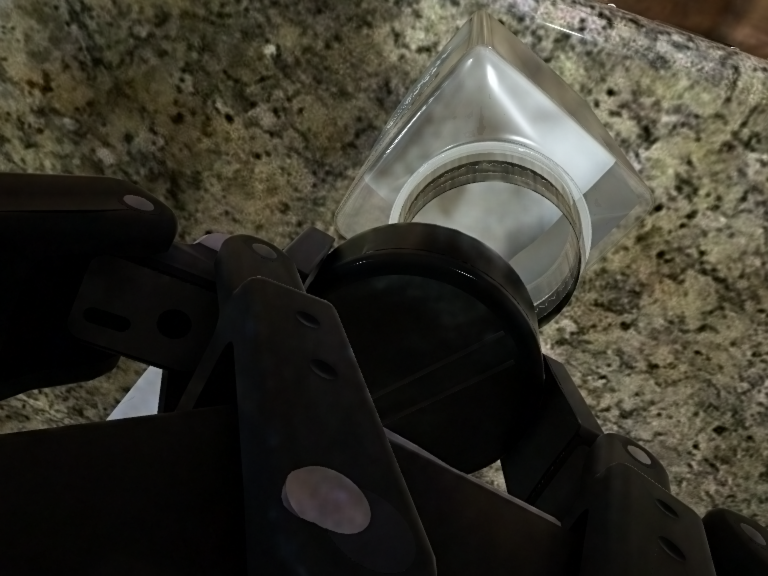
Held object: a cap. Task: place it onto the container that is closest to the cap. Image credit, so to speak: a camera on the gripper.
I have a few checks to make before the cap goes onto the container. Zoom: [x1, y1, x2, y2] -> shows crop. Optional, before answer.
[150, 106, 620, 576]
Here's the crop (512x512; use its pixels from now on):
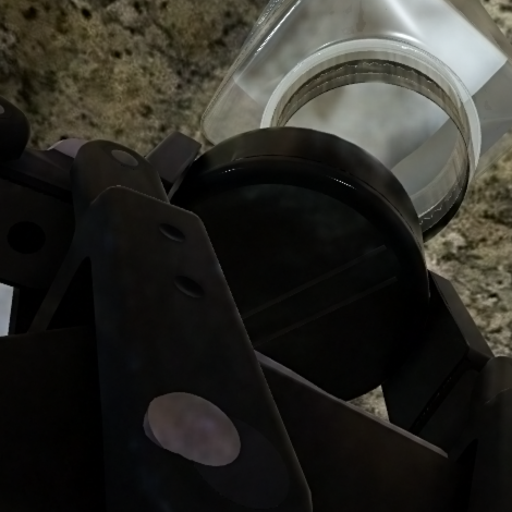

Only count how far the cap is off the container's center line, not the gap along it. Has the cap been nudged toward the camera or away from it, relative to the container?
Away from it

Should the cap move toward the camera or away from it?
toward

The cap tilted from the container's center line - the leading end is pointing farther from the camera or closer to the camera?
farther

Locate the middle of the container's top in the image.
[367, 176]

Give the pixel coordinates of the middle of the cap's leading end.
[289, 248]

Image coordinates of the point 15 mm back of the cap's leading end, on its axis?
[280, 286]

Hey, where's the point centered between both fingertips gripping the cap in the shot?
[292, 237]

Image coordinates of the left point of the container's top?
[263, 168]

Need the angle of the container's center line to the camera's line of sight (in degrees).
27°

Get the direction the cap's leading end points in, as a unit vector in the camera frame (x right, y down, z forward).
[0.16, -0.42, 0.89]

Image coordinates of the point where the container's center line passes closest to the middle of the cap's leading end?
[368, 226]

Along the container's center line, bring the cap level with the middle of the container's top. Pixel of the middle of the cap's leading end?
[298, 197]

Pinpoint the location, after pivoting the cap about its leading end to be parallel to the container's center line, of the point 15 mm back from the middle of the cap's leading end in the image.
[282, 291]
